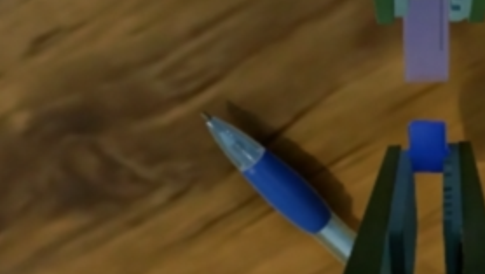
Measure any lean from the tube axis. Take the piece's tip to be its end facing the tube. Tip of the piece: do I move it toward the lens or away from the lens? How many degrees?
Toward the lens, 9°
